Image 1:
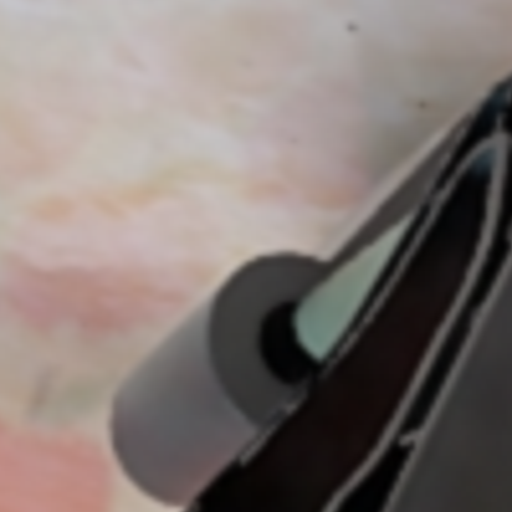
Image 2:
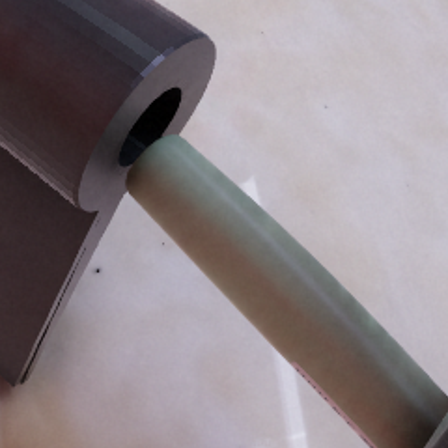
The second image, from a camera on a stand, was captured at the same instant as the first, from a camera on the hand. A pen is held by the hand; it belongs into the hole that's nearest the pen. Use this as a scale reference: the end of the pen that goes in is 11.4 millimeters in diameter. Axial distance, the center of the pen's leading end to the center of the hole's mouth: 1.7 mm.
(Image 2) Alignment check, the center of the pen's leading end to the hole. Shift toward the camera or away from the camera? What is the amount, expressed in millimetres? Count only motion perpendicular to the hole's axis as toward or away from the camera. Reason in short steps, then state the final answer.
Image 2: leading end at (147, 157), hole at (150, 127)
Image 1: leading end at (322, 329), hole at (299, 344)
Let g be the gap along the axis, d the offset away from image 2's camera, and s the offset downward in image 2
s ≈ 3.3 mm
In image 2 it looks 1.9 mm out along the axis: 0.96 g + 0.29 d - 0.01 s = 1.9
In image 1 it looks 0.2 mm across the axis (down is positive): -0.94 d + 0.34 s = 0.2
Solving: g = 1.7 mm, d = 1.0 mm
=> 1.0 mm toward
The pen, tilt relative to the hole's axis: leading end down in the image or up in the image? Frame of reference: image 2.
up
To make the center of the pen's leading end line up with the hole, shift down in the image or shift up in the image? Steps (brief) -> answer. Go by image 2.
Leading end at (147, 157), hole at (150, 127)
Gap along the axis ≈ 1.7 mm
Pushed straight in, it lands at (136, 149)
Its miss has a component of 25.9 px down in the image
Scale that way ≈ 7.92 px/mm
Offset = 25.9 / 7.92 = 3.3 mm
=> up
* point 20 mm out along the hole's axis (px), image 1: (356, 303)
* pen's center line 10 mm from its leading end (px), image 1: (356, 307)
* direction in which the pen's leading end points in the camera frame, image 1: [-0.44, 0.50, 0.74]
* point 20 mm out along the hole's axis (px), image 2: (278, 226)
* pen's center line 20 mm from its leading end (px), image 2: (261, 269)
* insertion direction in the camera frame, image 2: [-0.75, -0.63, 0.20]
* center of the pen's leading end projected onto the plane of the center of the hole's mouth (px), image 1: (317, 332)
